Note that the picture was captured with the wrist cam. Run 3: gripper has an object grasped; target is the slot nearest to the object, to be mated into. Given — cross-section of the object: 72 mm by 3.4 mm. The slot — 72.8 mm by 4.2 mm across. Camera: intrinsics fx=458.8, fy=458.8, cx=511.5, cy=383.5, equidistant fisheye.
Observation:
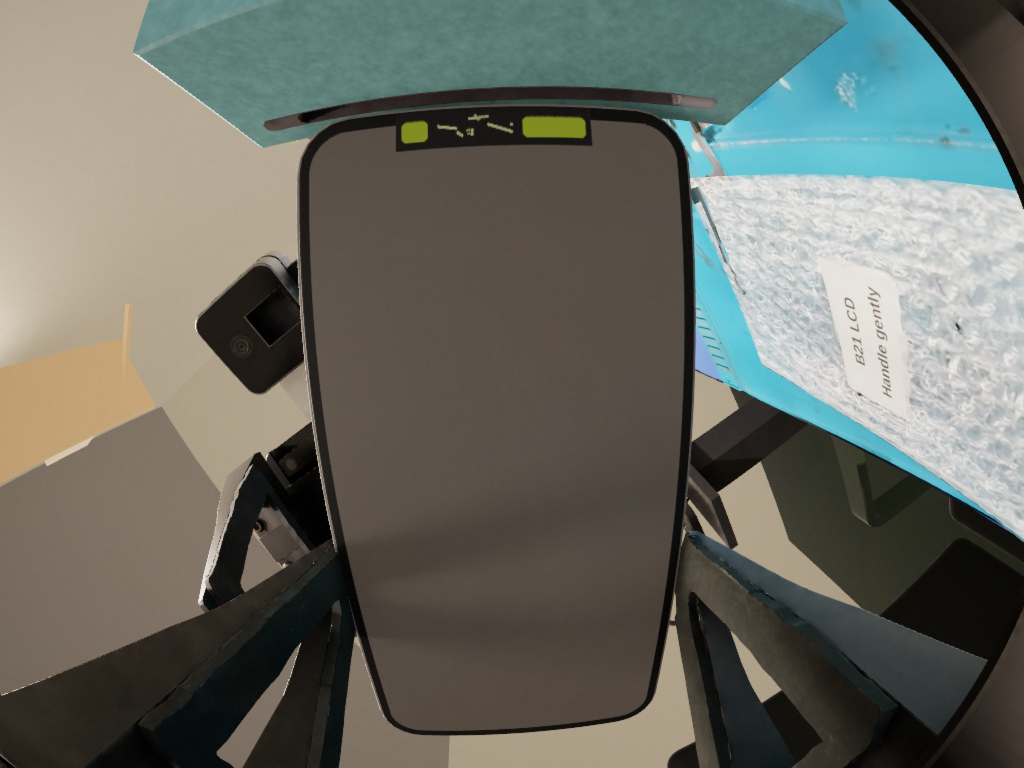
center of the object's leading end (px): (492, 105)
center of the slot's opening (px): (490, 94)
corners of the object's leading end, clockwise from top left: (320, 119), (661, 109), (655, 115), (326, 125)
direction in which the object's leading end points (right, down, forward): [-0.04, -0.98, -0.19]
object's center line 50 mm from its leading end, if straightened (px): (507, 385)

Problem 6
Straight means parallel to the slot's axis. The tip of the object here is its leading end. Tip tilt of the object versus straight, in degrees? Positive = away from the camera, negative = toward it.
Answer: -4°

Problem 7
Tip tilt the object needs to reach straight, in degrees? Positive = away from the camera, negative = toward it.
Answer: +4°

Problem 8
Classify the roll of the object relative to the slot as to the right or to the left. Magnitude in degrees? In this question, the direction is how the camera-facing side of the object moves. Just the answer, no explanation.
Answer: right, 1°

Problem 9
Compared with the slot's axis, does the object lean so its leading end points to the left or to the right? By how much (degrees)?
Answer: right, 1°

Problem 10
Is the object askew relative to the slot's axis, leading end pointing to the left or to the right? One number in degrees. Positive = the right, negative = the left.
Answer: +1
